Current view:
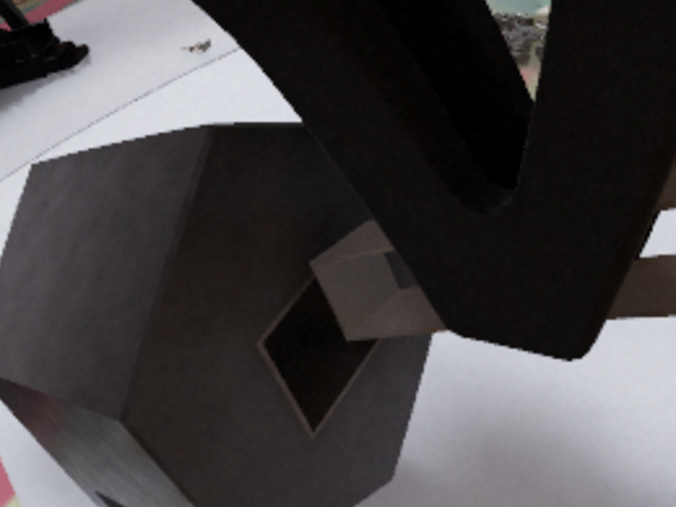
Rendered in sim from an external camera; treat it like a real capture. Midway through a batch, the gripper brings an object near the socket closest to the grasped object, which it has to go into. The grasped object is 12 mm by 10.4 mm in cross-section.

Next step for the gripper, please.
Swing the object's back end 11.8° toward the bottom of the picture and 9.0° away from the viewer, pivoting on its leading end. Turn it 12.7° anticlockwise, as seen from its back end. Shift the object 7.8 mm toward the bottom of the picture. Then push it straight in.
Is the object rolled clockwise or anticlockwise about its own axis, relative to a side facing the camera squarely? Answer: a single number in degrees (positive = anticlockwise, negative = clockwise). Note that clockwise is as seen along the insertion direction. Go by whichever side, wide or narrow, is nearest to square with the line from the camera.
19.8
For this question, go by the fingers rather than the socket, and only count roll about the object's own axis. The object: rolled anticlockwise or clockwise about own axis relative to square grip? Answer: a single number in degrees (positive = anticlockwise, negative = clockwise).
0.7
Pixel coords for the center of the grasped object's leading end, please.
[356, 279]
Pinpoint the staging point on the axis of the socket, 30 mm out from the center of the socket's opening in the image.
[564, 389]
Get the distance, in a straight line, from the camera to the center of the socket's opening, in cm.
7.9 cm
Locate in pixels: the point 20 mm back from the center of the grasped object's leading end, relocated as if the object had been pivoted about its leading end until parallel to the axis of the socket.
[511, 299]
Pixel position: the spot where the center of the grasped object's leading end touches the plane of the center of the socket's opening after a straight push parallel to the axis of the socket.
[340, 277]
